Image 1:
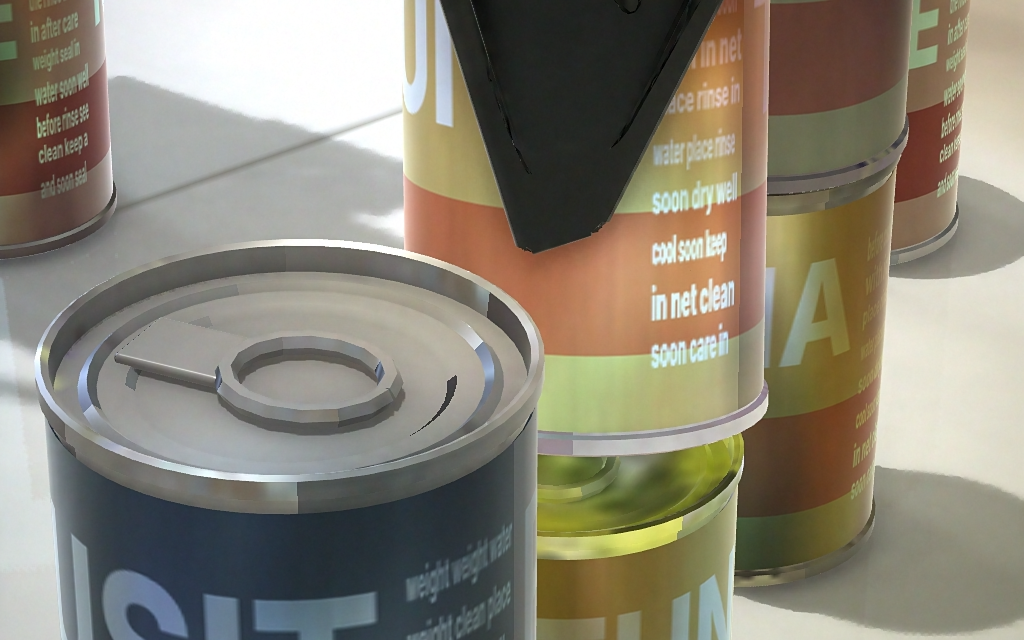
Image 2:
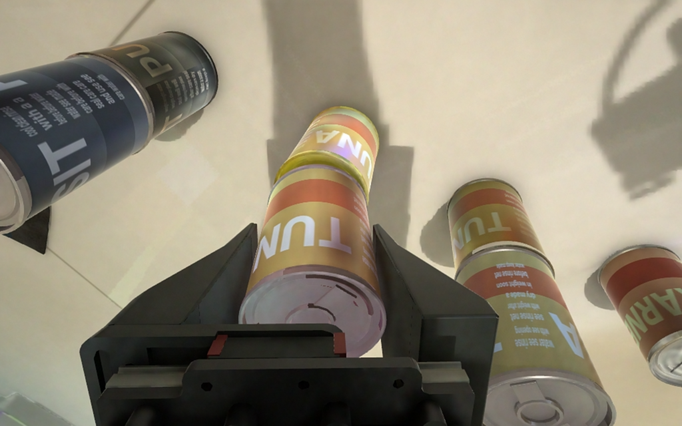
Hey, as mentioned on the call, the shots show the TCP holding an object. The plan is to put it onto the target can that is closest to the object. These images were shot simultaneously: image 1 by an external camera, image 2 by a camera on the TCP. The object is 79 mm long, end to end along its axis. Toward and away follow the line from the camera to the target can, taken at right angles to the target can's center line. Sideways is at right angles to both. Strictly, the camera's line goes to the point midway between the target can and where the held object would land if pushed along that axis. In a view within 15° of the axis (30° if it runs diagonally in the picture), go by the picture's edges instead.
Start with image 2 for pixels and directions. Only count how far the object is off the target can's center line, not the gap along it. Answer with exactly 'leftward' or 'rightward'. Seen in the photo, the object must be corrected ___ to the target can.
leftward
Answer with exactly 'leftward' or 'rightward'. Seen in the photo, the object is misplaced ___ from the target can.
rightward
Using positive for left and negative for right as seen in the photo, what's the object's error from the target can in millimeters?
-1 mm
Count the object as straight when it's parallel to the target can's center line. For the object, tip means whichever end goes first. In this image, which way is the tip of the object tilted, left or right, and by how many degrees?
Left, 11 degrees
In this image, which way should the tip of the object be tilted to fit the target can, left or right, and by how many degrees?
Right, 11 degrees
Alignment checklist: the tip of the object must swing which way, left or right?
right
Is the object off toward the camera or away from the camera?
away from the camera
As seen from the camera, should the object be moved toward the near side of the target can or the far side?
near
